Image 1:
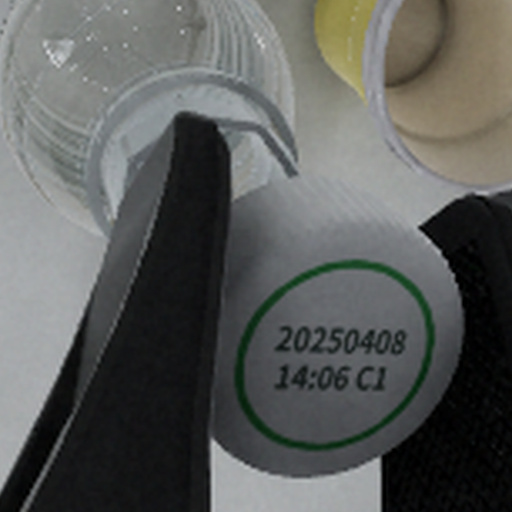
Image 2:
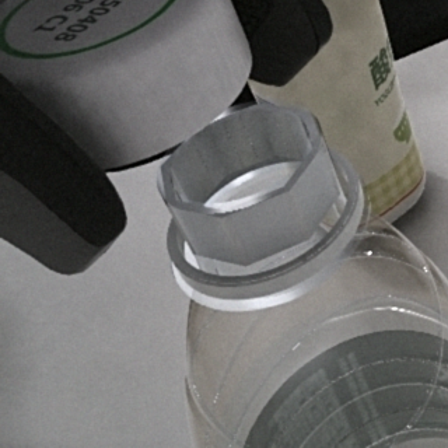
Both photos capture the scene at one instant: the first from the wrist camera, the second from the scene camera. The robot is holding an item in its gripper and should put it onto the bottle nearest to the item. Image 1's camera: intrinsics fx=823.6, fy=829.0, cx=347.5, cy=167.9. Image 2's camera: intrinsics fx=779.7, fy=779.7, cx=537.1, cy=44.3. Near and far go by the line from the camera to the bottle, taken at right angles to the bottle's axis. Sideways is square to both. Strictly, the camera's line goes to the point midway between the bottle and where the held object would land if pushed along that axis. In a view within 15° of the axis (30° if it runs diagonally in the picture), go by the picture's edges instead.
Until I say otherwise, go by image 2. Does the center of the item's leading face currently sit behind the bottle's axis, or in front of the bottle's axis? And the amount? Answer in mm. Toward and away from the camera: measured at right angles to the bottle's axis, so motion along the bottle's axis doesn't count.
in front, 1.2 mm
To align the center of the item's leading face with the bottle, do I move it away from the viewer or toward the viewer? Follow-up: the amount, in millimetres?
away, 1.2 mm
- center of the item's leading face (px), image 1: (299, 298)
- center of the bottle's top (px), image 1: (214, 206)
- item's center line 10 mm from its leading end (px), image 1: (325, 338)
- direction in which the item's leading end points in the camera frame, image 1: [-0.34, -0.30, 0.89]
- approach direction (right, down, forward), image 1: [-0.34, -0.29, 0.89]
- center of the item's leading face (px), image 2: (138, 91)
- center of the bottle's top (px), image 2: (240, 152)
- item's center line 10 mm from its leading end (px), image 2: (107, 32)
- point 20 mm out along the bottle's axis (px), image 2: (194, 49)
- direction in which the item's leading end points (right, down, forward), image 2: [0.10, 0.80, 0.59]
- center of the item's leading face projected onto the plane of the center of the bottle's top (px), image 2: (185, 182)
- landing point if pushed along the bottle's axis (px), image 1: (262, 242)
